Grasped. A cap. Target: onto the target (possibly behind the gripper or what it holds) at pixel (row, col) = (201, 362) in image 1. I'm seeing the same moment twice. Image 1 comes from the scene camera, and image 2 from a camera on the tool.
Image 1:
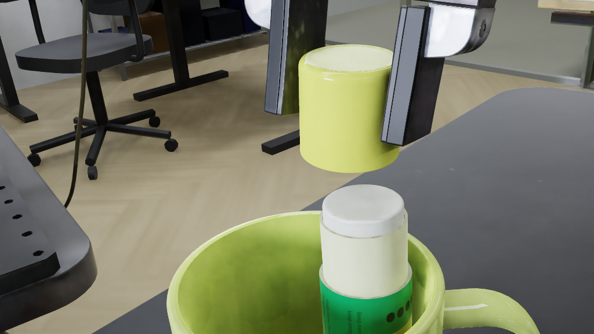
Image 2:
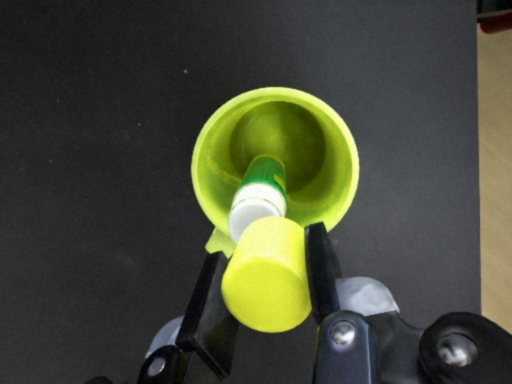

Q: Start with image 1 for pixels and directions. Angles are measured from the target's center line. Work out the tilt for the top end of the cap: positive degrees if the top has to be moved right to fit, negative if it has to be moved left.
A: -3°

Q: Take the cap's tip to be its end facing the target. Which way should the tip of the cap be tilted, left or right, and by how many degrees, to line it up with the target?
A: Right, 3 degrees

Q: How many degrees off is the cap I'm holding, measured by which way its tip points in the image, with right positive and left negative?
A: -3°

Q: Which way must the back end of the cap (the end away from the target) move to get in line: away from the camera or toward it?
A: Away from the camera

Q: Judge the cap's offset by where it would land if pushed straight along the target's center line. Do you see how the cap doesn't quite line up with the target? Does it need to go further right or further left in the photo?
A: It needs to go further right.

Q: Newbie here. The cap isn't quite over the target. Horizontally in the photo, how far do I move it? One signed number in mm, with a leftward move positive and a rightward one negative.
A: -3.6 mm

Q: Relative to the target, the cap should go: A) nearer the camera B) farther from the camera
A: A

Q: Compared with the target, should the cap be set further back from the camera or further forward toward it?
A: Further forward

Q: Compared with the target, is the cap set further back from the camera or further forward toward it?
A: Further back
